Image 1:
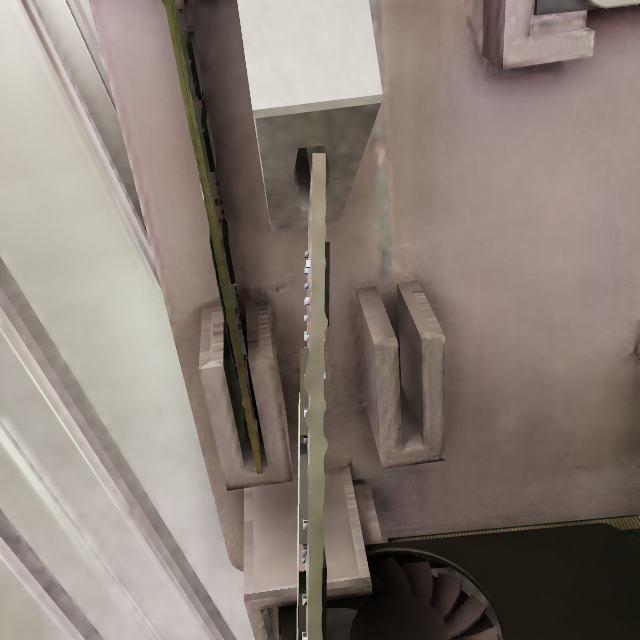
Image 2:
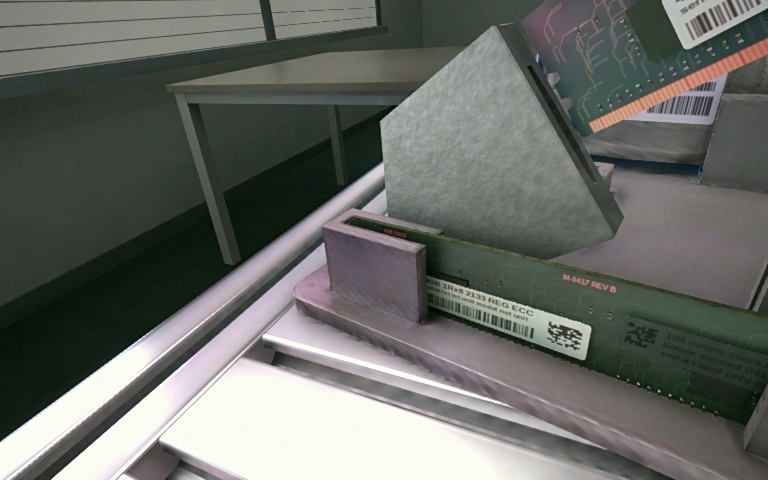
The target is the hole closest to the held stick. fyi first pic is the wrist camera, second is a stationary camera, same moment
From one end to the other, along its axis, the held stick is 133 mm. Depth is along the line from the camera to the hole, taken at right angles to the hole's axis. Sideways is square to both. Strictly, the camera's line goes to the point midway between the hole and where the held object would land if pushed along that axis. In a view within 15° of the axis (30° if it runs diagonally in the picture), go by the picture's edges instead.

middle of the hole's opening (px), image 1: [312, 183]
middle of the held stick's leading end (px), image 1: [315, 186]
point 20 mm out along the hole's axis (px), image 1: [333, 333]
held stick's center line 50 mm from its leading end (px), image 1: [311, 616]
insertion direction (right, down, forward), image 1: [-0.14, -0.99, 0.05]
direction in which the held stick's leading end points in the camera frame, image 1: [0.01, -1.00, 0.02]
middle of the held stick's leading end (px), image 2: [552, 80]
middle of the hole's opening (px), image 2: [563, 124]
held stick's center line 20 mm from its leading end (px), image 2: [642, 25]
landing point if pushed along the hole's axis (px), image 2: [541, 87]
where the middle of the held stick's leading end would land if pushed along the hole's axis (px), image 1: [311, 162]

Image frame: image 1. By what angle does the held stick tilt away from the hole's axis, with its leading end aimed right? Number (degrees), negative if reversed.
9

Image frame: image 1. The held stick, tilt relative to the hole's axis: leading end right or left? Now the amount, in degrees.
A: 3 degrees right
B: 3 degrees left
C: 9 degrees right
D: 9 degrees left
C

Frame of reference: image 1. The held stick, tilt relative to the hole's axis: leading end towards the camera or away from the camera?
towards

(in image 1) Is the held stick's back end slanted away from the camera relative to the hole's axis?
yes

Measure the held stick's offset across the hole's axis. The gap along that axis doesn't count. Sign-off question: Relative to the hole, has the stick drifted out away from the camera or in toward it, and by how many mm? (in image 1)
In toward the camera, 10.3 mm

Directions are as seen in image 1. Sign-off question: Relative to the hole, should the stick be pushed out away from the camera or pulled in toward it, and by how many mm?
Out away from the camera, 10.3 mm
